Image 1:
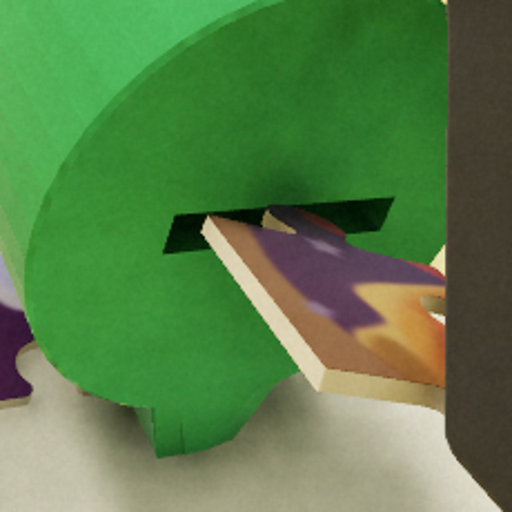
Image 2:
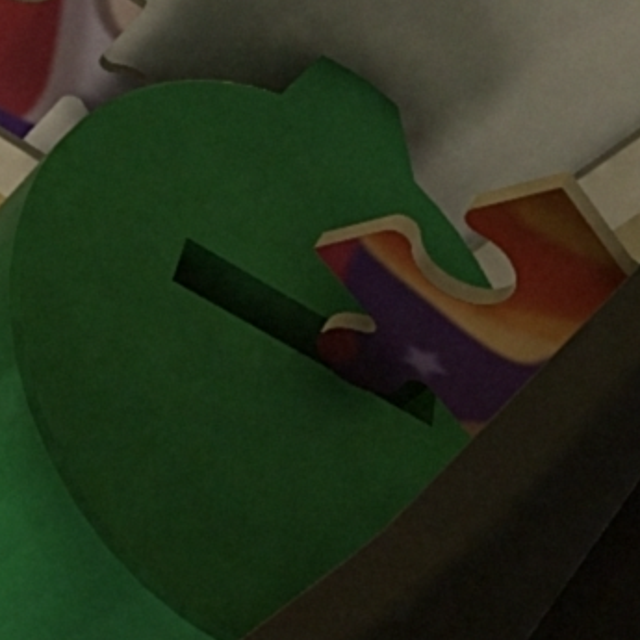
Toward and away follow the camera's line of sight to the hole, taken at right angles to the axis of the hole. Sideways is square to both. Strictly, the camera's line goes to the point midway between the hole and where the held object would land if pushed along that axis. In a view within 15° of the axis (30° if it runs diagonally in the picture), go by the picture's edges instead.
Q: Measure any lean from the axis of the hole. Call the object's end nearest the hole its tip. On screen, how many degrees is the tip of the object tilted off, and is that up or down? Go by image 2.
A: 19°, up

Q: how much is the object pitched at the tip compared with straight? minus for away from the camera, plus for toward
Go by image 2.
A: -7°

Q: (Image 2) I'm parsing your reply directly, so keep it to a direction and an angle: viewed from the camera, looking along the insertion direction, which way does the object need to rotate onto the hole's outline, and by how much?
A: counterclockwise 11°

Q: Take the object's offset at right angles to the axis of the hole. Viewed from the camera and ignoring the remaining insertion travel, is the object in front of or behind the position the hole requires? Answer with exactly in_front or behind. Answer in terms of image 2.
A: in_front

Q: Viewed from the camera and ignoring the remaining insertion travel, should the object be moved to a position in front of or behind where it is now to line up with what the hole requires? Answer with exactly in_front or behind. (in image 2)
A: behind

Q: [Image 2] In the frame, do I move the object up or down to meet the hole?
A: up

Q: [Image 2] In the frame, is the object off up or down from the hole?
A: down

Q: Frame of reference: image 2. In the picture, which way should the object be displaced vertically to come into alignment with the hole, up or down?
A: Up
